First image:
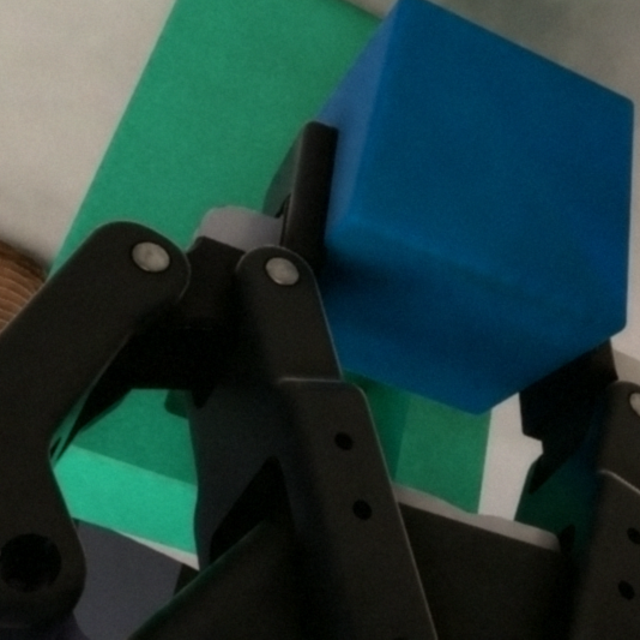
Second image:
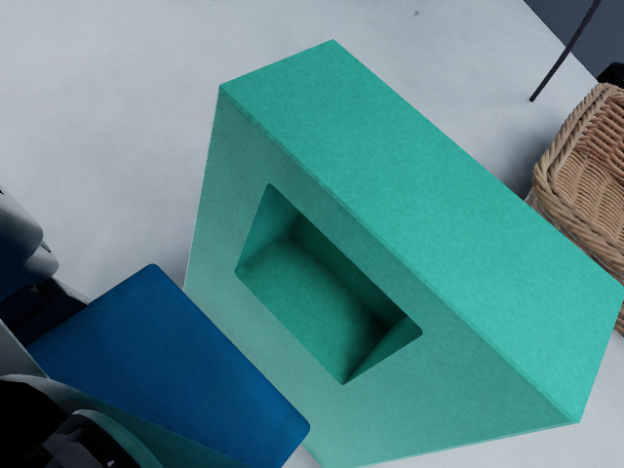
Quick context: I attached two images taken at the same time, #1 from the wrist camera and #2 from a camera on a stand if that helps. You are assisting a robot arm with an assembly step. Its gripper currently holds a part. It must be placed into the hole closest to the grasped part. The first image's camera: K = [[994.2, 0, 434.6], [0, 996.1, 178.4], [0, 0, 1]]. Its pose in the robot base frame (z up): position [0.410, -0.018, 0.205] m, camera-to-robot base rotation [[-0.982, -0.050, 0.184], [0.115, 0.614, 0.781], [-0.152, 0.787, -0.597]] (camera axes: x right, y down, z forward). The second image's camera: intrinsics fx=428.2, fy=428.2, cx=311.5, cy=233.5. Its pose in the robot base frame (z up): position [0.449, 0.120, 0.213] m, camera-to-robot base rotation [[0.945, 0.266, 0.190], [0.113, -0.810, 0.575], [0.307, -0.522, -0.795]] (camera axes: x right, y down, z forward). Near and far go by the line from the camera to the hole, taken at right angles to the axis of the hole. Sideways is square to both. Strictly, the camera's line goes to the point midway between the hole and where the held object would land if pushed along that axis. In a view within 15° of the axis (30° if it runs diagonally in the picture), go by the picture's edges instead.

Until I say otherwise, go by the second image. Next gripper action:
Move the part 2.5 mm down in the image and 5.3 mm toward the camera. Then slide it straight in.
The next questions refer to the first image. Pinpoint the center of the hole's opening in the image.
(310, 341)
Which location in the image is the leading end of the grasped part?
(388, 269)
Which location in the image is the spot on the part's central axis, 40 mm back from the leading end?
(485, 177)
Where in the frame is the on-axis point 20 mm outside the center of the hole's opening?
(346, 307)
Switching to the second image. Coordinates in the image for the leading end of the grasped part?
(215, 371)
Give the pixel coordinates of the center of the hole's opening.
(310, 297)
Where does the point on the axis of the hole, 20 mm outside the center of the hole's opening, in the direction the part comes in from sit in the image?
(261, 342)
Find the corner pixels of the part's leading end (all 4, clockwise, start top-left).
(153, 258), (315, 425), (263, 457), (151, 336)
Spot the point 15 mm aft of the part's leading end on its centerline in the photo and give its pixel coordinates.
(168, 415)
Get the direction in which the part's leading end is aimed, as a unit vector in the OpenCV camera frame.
[0.62, -0.51, 0.59]
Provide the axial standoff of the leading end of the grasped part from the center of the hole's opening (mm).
32.3 mm
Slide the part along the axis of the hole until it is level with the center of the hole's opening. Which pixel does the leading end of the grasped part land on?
(297, 296)
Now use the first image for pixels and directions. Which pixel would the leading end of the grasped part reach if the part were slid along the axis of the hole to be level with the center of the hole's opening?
(327, 326)
